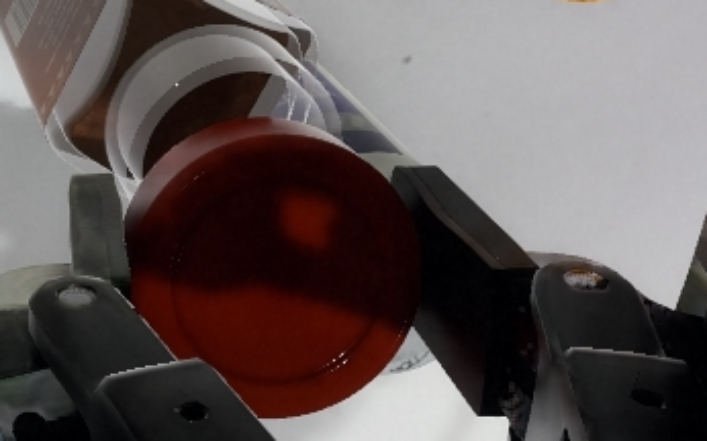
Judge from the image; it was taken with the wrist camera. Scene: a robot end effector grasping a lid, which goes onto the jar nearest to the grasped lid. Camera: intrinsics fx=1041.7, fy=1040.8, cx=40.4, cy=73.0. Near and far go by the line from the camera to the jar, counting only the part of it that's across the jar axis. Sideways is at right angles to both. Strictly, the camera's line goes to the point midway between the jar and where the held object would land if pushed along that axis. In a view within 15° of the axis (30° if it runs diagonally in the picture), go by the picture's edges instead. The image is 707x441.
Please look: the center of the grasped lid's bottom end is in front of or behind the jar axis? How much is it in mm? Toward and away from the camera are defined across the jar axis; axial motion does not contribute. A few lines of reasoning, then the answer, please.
Leading end at (256, 252), jar at (236, 161)
Gap along the axis ≈ 14.3 mm
Pushed straight on, it lands at (225, 206)
Its miss has a component of 31.1 px away from the viewer
Scale that way ≈ 4.78 px/mm
Offset = 31.1 / 4.78 = 6.5 mm
Final answer: Behind, 6.5 mm
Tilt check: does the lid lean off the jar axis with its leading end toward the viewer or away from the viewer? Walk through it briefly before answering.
Leading end at (256, 252)
10 mm back along its center line: (271, 273)
If it were straight, that would be at (281, 289)
The difference has a component of 16.5 px toward the viewer
At about 5.12 px/mm, that's 16.5 / 5.12 = 3.2 mm
Its back end leans asin(3.2 / 10) = 19° that way, so its leading end points away from the viewer
Final answer: Away
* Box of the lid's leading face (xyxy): [119, 116, 393, 383]
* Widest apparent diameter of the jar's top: 227 px
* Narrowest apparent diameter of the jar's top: 185 px
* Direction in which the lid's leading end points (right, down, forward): [-0.01, -0.14, 0.99]
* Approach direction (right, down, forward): [-0.19, -0.40, 0.90]
